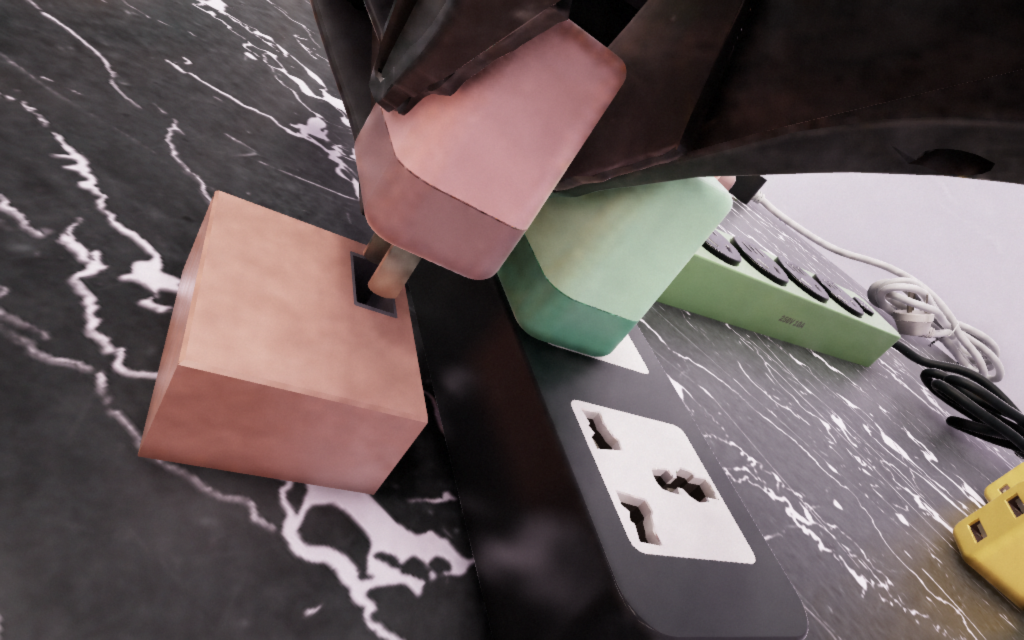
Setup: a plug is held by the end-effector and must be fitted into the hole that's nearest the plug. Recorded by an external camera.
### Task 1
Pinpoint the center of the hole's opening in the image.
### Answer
(373, 283)
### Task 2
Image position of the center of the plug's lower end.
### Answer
(376, 277)
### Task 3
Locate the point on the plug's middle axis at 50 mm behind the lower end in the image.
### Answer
(509, 61)
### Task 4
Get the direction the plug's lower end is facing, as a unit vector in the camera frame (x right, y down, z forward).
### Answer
[-0.55, 0.75, 0.37]
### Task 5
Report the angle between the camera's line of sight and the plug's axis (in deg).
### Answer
65°
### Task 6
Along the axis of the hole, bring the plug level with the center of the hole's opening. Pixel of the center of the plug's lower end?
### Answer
(373, 283)
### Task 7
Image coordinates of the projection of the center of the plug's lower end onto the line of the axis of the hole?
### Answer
(376, 277)
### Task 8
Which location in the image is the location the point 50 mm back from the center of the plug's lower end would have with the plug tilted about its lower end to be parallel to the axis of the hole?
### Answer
(505, 62)
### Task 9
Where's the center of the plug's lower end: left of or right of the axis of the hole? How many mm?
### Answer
right, 0.1 mm
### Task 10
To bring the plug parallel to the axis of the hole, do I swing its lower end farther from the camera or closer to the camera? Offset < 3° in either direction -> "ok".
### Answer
farther
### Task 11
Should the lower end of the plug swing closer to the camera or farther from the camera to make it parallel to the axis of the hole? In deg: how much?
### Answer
farther, 6°
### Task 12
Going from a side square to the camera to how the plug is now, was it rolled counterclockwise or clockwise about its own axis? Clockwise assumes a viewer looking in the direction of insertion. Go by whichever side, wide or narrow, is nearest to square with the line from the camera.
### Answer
counterclockwise
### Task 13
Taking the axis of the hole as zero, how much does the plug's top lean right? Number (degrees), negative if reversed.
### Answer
1
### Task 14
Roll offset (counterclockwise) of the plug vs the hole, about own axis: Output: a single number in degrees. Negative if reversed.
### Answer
-2
